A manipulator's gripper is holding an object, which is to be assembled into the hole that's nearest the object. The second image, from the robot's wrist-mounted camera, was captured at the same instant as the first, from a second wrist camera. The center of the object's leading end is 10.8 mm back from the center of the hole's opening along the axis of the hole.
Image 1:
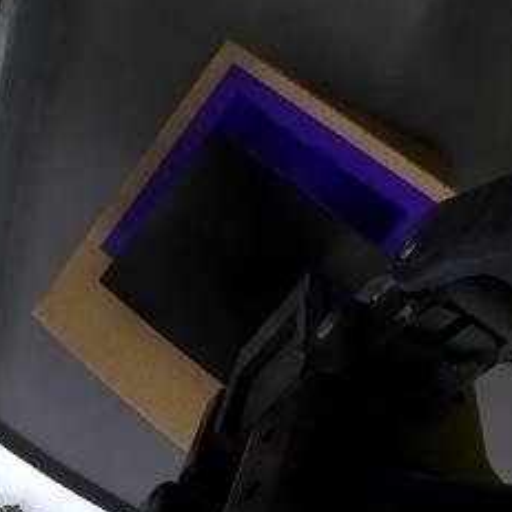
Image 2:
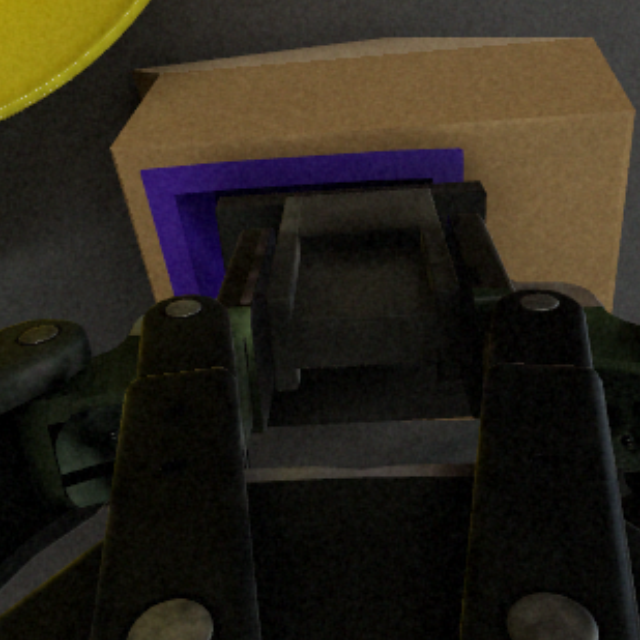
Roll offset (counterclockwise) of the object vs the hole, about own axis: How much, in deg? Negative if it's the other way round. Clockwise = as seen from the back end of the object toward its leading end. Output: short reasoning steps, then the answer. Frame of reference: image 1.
Across its leading end, its midline runs from x=155, y=205 to x=326, y=333
Matched to the hole, that would run from x=153, y=208 to x=328, y=330
So it's rolled about 2° clockwise
Answer: -2

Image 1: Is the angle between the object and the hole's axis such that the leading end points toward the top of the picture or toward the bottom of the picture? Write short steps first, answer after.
Leading end at x=241, y=271
50 mm back along its center line: x=209, y=336
If it were straight, that would be at x=184, y=294
The difference has a component of 41.7 px toward the bottom of the picture
At about 4.84 px/mm, that's 41.7 / 4.84 = 8.6 mm
Its back end leans asin(8.6 / 50) = 10° that way, so its leading end points toward the top of the picture
Answer: Up

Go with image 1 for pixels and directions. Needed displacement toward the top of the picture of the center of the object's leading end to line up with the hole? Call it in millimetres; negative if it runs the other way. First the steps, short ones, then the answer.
Leading end at x=241, y=271, hole at x=262, y=233
Gap along the axis ≈ 10.8 mm
Pushed straight in, it lands at x=249, y=268
Its miss has a component of 35.0 px toward the bottom of the picture
Scale that way ≈ 3.31 px/mm
Offset = 35.0 / 3.31 = 10.6 mm
Answer: 10.6

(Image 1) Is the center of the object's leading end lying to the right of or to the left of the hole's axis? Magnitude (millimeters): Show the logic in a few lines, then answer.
Leading end at x=241, y=271, hole at x=262, y=233
Gap along the axis ≈ 10.8 mm
Pushed straight in, it lands at x=249, y=268
Its miss has a component of 13.6 px left
Scale that way ≈ 3.31 px/mm
Offset = 13.6 / 3.31 = 4.1 mm
Answer: 4.1 mm left
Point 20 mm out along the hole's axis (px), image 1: x=248, y=235
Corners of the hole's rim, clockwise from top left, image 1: x=238, y=92, x=410, y=212, x=286, y=374, x=126, y=246
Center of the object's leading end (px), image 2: x=357, y=310
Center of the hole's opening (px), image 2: x=317, y=295
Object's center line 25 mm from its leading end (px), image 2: x=358, y=364
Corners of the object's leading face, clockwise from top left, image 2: x=219, y=196, x=481, y=179, x=479, y=411, x=250, y=423
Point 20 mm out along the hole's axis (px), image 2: x=309, y=347
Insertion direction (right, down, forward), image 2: [0.08, -0.58, 0.81]
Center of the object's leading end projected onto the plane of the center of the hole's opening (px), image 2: x=359, y=284
